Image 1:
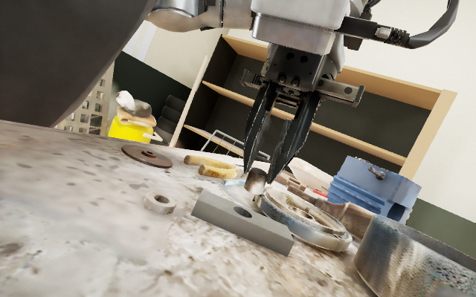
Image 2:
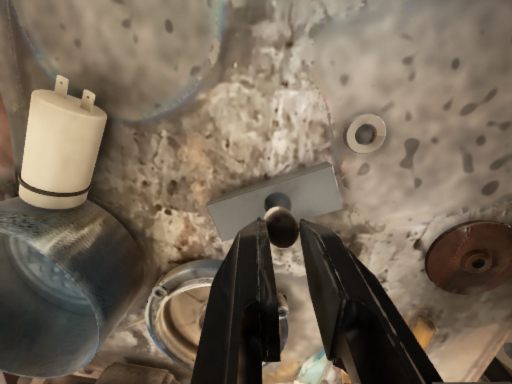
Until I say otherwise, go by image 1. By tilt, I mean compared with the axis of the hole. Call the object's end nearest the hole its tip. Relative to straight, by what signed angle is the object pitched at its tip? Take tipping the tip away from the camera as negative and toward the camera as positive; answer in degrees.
-10°
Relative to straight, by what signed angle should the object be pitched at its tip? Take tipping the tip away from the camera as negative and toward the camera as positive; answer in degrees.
+10°
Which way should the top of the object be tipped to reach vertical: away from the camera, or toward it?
away
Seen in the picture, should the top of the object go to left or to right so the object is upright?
right
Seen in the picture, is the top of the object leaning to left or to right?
left
